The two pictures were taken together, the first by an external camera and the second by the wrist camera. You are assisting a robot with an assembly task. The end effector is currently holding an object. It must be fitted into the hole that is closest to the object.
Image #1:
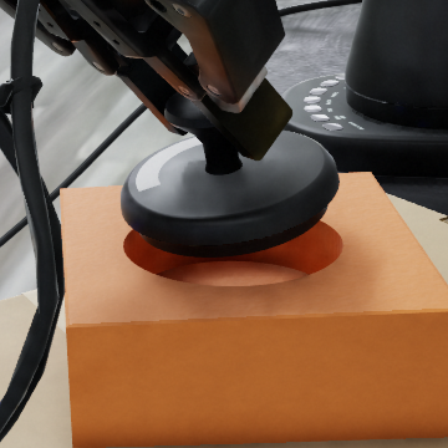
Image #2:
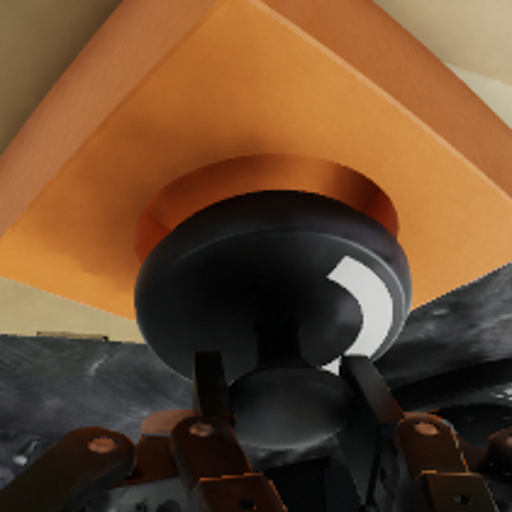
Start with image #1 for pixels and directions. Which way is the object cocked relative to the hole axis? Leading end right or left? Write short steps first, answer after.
Leading end at [230, 209]
30 mm back along its center line: [218, 134]
If it were straight, that would be at [229, 129]
The difference has a component of 11.3 px left
At about 2.94 px/mm, that's 11.3 / 2.94 = 3.8 mm
Its rear end leans asin(3.8 / 30) = 7° that way, so its leading end points right
=> Right
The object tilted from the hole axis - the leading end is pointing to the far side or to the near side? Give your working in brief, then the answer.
If it were straight, the object would be seen about 69° from end-on
It's seen about 62° from end-on
Its rear end leans 69 - 62 = 7° to the near side, so its leading end points to the far side
=> Far side
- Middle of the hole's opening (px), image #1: [231, 242]
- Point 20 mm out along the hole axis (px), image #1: [230, 190]
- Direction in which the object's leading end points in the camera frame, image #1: [0.24, 0.88, 0.41]
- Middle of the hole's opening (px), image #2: [266, 243]
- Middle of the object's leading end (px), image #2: [271, 281]
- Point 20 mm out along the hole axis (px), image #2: [271, 303]
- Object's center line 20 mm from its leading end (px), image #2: [278, 338]
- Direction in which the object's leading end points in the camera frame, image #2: [0.00, -0.81, 0.59]
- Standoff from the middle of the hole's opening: 12.4 mm
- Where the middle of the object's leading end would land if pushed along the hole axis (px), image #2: [268, 244]
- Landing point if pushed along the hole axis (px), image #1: [230, 241]
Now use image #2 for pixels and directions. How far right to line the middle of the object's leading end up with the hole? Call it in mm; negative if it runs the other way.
-0.5
